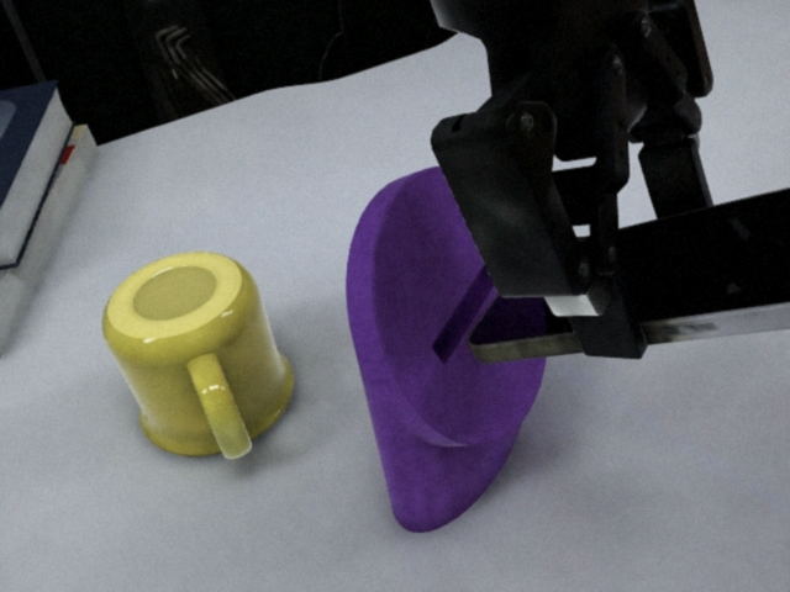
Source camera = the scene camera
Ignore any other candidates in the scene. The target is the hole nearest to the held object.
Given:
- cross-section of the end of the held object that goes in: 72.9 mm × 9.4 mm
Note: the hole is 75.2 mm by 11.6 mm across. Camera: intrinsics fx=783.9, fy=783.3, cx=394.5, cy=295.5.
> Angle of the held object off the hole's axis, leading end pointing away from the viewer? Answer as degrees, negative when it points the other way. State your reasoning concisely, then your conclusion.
If it were straight, the held object would be seen about 55° from end-on
It's seen about 51° from end-on
Its tail end leans 55 - 51 = 4° toward the viewer, so its leading end points away from the viewer
Answer: 4

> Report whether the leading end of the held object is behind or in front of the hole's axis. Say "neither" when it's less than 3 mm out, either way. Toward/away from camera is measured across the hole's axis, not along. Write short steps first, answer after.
Leading end at (500, 305), hole at (471, 302)
Gap along the axis ≈ 21.9 mm
Pushed straight in, it lands at (461, 311)
Its miss has a component of 11.6 px toward the viewer
Scale that way ≈ 1.3 px/mm
Offset = 11.6 / 1.3 = 8.9 mm
Answer: in front

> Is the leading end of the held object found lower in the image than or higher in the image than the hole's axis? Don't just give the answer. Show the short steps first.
Leading end at (500, 305), hole at (471, 302)
Gap along the axis ≈ 21.9 mm
Pushed straight in, it lands at (461, 311)
Its miss has a component of 7.1 px toward the bottom of the picture
Scale that way ≈ 2.14 px/mm
Offset = 7.1 / 2.14 = 3.3 mm
Answer: lower

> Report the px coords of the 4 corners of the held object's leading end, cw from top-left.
(523, 257), (533, 273), (474, 357), (463, 340)

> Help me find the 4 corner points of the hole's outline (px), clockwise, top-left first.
(495, 246), (506, 265), (444, 365), (431, 346)

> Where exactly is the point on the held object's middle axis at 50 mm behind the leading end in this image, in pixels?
(596, 287)

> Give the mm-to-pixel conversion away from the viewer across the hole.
1.3

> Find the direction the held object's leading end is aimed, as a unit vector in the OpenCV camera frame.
[-0.67, 0.15, 0.73]

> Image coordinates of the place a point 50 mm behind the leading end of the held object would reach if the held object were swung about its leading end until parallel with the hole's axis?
(601, 286)
